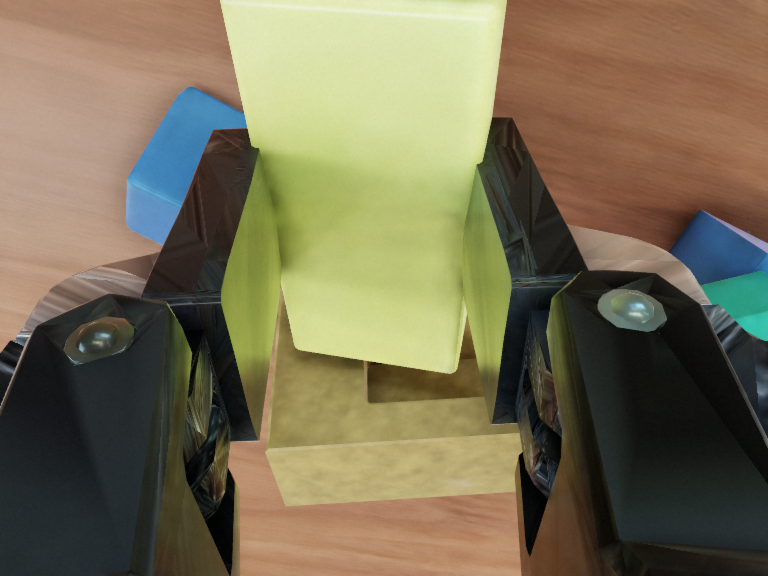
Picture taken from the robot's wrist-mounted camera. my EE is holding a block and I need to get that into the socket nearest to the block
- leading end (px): (382, 332)
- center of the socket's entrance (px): (447, 356)
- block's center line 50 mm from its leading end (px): (375, 64)
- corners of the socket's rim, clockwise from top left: (362, 324), (521, 315), (543, 393), (364, 404)
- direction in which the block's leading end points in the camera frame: [0.02, 0.70, 0.72]
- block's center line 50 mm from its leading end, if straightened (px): (368, 69)
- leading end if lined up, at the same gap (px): (450, 329)
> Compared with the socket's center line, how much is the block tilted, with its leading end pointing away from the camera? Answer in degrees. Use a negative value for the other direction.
-1.4
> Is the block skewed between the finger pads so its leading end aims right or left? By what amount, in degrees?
left, 0.2°
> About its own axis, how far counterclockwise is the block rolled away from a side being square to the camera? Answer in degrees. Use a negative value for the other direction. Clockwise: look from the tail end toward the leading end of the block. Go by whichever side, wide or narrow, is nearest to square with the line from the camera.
-13.1
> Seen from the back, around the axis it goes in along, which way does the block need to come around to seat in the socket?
Counterclockwise
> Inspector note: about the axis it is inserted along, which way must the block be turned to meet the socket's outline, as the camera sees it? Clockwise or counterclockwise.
counterclockwise
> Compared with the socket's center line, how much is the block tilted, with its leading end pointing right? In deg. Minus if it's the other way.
-0.7
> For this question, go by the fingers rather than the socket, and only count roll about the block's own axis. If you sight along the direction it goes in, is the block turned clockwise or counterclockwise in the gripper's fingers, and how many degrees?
Clockwise, 14.3 degrees
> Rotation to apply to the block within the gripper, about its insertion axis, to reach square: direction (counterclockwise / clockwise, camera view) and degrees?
counterclockwise, 14.3°
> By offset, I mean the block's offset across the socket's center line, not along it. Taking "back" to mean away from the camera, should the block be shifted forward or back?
back
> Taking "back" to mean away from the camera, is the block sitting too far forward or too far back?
too far forward
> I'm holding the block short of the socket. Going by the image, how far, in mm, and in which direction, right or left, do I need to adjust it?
12 mm, right
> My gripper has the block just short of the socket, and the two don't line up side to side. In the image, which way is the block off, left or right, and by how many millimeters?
Left, 12 mm
